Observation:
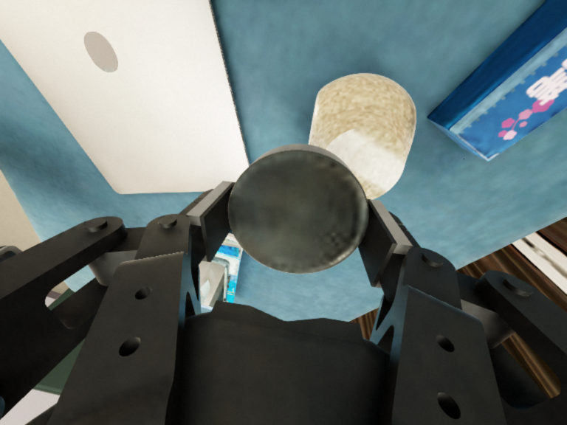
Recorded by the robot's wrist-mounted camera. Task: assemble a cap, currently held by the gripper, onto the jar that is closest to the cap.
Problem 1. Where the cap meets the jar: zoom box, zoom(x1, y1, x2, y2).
zoom(170, 20, 460, 310)
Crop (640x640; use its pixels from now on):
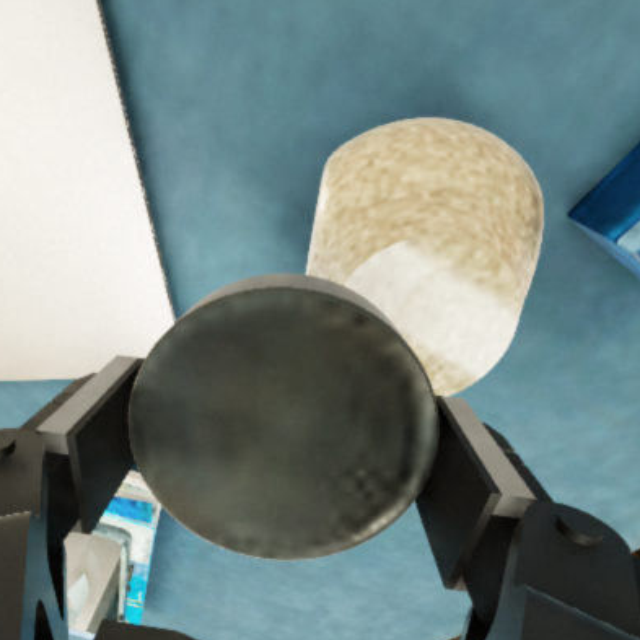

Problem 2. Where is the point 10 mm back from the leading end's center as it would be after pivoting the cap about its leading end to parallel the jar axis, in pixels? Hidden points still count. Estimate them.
(277, 435)

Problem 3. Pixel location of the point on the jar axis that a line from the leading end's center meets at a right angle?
(445, 401)

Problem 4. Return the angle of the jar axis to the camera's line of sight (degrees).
28

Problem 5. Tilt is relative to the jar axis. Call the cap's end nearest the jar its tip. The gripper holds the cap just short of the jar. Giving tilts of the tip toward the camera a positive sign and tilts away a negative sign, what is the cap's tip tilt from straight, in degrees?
-9°

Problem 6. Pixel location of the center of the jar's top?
(418, 330)

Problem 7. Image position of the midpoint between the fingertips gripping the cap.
(281, 412)

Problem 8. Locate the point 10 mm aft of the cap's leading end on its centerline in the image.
(279, 429)

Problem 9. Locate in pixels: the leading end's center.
(281, 410)

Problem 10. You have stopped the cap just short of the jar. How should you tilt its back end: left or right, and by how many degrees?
Left, 4°

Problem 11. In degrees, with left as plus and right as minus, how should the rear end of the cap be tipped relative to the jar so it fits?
+4°

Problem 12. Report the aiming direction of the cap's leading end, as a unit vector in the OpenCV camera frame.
[0.11, -0.47, 0.88]

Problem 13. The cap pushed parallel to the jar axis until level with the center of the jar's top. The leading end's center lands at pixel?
(290, 342)

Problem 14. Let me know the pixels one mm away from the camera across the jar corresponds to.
3.0

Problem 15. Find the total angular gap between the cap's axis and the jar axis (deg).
10
